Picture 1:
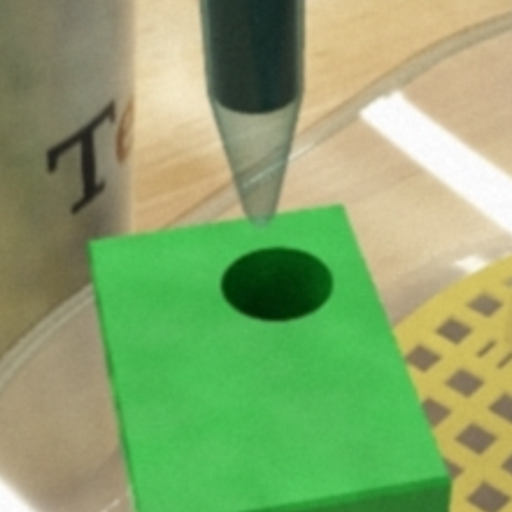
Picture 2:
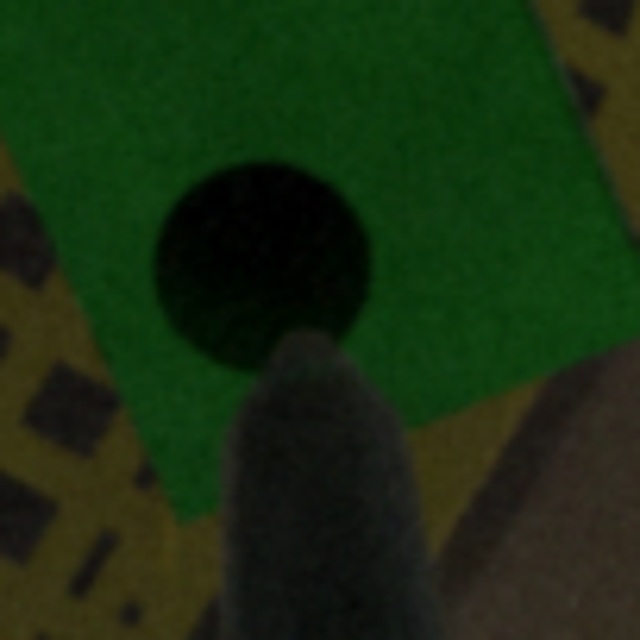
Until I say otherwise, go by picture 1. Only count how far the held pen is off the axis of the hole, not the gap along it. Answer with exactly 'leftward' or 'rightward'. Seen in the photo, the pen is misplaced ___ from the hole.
leftward
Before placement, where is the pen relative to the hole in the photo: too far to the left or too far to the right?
It's too far to the left.
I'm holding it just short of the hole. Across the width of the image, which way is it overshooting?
To the left.
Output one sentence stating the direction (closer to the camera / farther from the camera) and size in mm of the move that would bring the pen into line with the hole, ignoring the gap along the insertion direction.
Move it 4 mm closer to the camera.
